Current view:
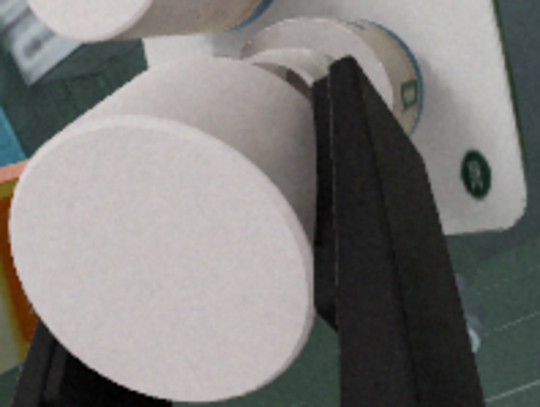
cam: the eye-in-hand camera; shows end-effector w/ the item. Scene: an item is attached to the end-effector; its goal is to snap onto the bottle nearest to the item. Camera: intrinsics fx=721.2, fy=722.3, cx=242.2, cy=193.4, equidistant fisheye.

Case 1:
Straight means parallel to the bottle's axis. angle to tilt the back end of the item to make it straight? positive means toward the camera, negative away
-3°

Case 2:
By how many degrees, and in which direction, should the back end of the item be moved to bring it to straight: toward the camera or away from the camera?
3°, away from the camera

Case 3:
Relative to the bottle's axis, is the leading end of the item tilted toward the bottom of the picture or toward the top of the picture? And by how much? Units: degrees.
Up, 14 degrees

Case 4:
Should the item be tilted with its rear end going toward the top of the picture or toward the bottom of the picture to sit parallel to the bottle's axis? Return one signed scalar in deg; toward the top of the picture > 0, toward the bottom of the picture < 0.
14

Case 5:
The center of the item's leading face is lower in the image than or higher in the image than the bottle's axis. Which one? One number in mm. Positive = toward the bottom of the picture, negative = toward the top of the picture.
7

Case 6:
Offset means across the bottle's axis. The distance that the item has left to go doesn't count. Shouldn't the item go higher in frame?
Yes

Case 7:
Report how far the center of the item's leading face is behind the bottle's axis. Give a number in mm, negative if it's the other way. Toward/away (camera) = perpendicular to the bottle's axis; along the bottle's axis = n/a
-3

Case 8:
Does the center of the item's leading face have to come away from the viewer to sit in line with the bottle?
Yes

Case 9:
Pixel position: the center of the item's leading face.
(216, 186)

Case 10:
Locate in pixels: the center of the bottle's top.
(265, 122)

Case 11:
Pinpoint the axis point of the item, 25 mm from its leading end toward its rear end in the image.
(154, 271)

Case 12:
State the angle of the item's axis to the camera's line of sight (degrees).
31 degrees

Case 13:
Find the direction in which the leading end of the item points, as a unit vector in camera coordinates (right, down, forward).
[0.27, -0.42, 0.87]

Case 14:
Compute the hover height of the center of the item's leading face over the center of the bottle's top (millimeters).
34 mm

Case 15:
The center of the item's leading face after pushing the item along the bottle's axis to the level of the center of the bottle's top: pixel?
(294, 148)

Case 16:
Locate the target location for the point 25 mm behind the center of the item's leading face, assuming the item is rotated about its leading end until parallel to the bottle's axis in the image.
(124, 231)
